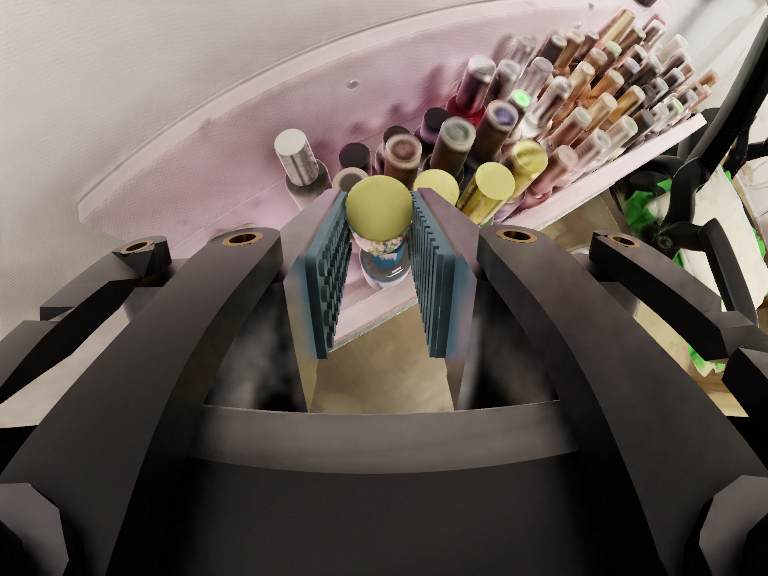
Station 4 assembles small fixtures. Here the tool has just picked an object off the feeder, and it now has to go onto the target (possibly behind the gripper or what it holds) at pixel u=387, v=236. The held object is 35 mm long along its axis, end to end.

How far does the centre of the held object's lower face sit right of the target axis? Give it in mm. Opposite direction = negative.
-4

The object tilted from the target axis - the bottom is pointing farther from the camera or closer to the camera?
farther

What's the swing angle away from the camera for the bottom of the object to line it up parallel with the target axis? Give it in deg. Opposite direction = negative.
-7

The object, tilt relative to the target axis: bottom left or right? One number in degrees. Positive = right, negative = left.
-1

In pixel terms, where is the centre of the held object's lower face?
[379, 228]

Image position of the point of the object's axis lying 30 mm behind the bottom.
[379, 211]

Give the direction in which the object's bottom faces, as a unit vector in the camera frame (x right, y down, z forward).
[-0.02, 0.00, 1.00]

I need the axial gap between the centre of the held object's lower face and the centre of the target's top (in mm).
11 mm

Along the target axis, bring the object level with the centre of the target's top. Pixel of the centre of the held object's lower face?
[379, 236]
